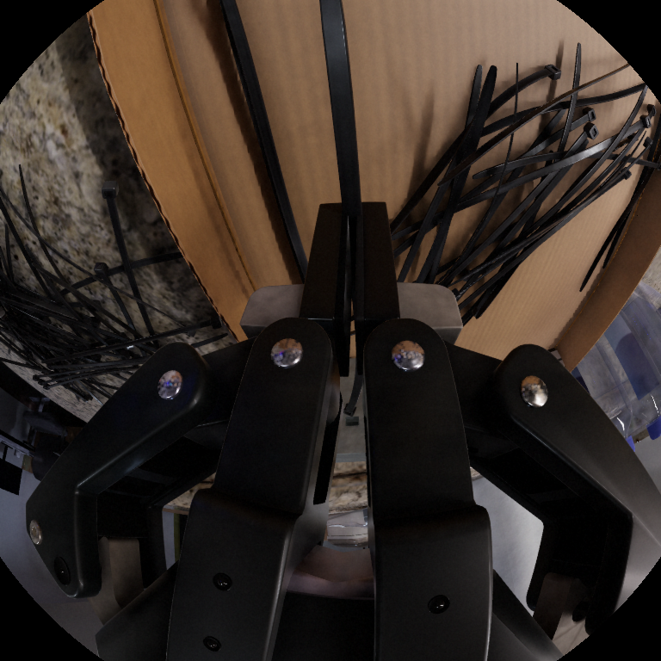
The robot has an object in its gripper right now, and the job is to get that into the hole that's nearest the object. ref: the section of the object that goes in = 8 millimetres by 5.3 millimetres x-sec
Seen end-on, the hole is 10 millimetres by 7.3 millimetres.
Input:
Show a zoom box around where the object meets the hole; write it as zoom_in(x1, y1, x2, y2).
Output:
zoom_in(310, 360, 410, 460)
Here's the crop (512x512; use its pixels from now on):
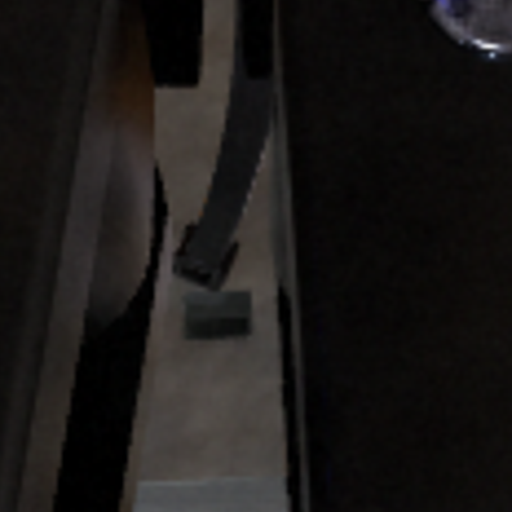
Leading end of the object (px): [202, 269]
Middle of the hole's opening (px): [217, 314]
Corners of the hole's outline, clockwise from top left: [180, 292], [250, 289], [254, 336], [182, 340]
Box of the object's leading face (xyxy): [168, 242, 236, 296]
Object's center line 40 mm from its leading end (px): [199, 128]
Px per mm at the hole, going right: 7.0
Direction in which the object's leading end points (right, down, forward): [0.07, 0.62, 0.78]
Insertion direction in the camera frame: [0.07, 0.61, 0.79]
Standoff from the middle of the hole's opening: 24.7 mm
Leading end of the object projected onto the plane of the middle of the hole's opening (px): [203, 330]
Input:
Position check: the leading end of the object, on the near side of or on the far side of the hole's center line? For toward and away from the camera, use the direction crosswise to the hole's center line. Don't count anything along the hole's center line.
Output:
Near side
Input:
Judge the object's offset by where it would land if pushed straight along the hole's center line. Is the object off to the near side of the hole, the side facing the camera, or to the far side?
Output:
near
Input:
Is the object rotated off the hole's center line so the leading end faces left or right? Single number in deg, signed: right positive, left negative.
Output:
0
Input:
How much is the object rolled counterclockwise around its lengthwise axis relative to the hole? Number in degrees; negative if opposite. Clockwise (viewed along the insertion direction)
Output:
-26
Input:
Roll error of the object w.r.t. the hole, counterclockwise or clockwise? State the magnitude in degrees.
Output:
Clockwise, 26°
